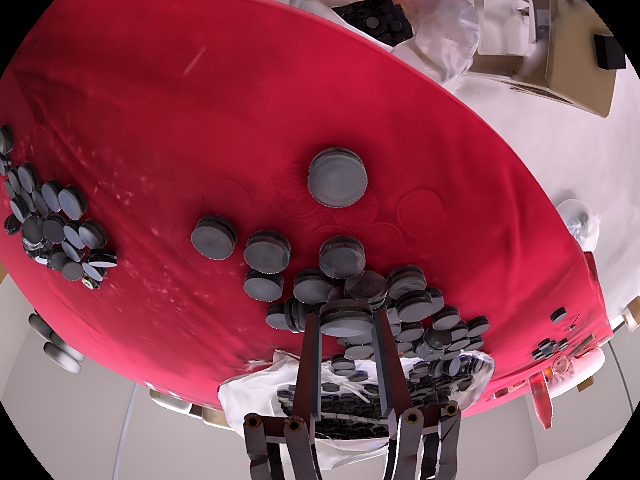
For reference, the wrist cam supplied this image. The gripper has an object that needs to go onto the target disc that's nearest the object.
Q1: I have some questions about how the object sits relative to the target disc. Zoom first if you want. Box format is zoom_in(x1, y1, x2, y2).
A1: zoom_in(250, 220, 390, 360)
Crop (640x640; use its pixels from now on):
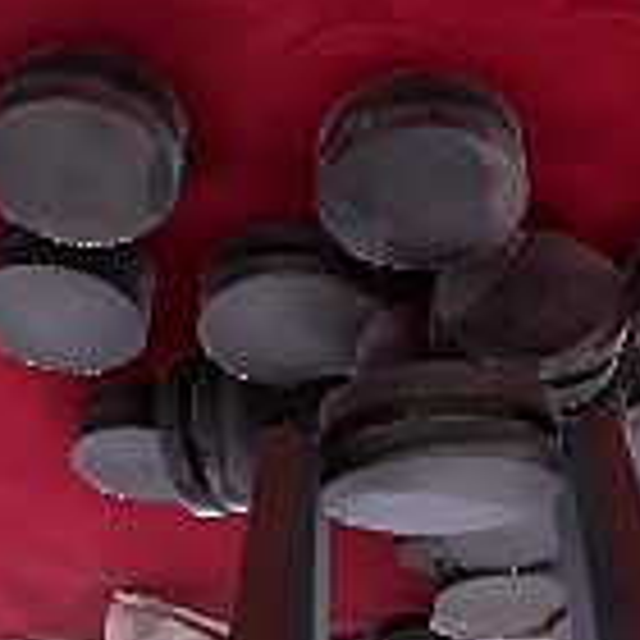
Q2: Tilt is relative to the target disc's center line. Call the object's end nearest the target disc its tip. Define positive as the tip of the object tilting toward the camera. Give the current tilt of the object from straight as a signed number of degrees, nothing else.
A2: 9
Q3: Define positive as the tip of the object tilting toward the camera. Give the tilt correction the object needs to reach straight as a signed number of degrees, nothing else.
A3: -9
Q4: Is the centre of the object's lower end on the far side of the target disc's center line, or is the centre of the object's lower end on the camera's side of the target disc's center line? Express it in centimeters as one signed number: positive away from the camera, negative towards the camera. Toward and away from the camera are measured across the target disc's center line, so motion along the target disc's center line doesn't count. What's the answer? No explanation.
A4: 0.50
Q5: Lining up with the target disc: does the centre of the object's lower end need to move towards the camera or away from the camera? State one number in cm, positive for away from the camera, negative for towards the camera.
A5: -0.50
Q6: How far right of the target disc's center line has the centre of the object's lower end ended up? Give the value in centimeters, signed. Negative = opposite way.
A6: 0.07
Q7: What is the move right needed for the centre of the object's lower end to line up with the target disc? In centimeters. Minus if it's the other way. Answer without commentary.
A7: -0.07
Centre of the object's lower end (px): x=438, y=411
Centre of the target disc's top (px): x=422, y=202
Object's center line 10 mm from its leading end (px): x=441, y=478
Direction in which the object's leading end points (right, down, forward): [0.00, -0.77, 0.64]
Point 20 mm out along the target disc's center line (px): x=428, y=303
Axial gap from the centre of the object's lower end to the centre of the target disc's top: 3.53 cm
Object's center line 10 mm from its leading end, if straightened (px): x=440, y=473
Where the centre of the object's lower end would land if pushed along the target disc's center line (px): x=428, y=223
